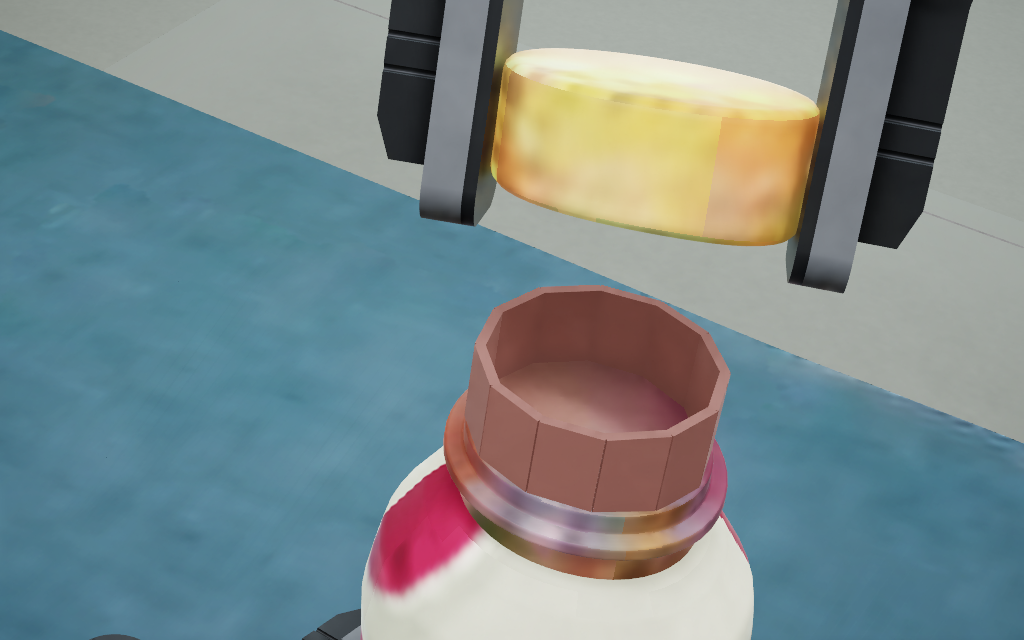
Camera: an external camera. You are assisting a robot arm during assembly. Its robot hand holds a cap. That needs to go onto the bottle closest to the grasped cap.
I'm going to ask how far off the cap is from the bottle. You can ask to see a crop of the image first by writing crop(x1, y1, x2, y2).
crop(390, 0, 990, 600)
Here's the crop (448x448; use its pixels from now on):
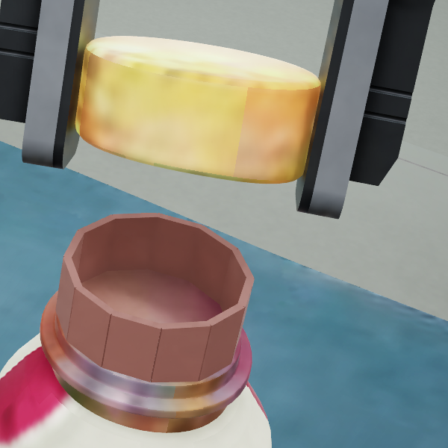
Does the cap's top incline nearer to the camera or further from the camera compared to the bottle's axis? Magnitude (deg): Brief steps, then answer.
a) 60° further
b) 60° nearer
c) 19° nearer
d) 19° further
If it were straight, the cap would be seen about 58° from end-on
It's seen about 77° from end-on
Its top leans 77 - 58 = 19° further from the camera, so its leading end points nearer to the camera
Final answer: d
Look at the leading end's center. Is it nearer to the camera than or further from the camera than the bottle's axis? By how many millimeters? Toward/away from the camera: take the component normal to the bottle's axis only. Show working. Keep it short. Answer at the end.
Leading end at (190, 154), bottle at (159, 267)
Gap along the axis ≈ 22.4 mm
Pushed straight on, it lands at (170, 262)
Its miss has a component of 6.7 px further from the camera
Scale that way ≈ 3.4 px/mm
Offset = 6.7 / 3.4 = 2.0 mm
Final answer: 2.0 mm further
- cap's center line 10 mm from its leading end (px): (200, 95)
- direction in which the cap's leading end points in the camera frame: [-0.14, 0.94, 0.30]
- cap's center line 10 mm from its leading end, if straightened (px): (199, 102)
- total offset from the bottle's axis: 2.6 mm
